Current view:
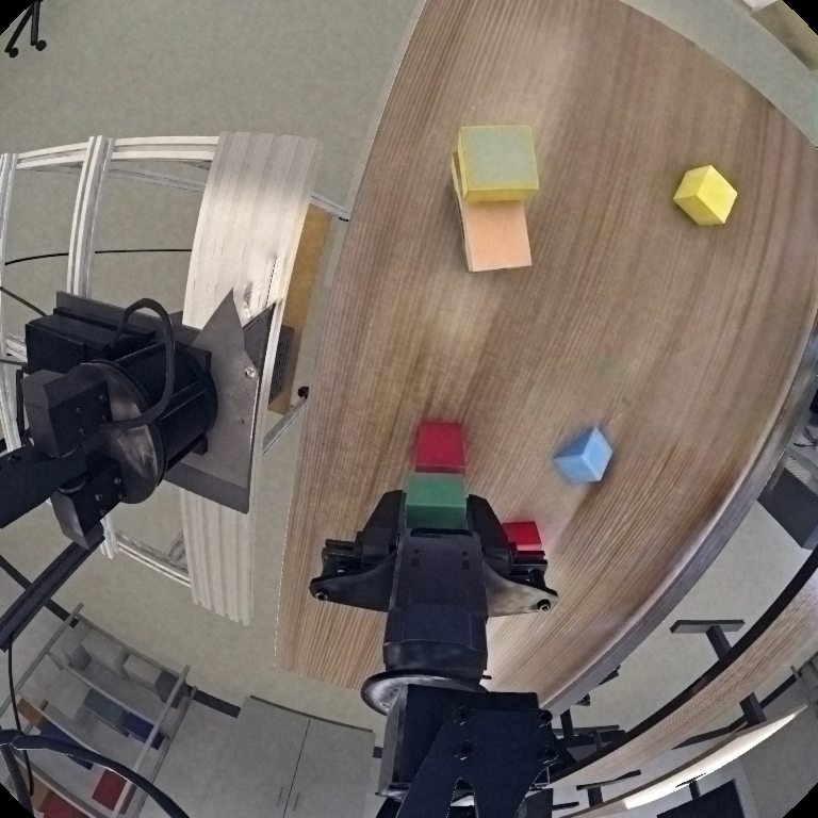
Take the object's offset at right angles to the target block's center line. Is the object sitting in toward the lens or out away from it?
in
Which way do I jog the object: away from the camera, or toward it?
away
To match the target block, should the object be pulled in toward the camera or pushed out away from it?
Pushed out
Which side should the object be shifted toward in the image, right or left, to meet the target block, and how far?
Right, 2 mm
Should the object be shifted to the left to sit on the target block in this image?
No
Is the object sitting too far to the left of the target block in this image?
Yes
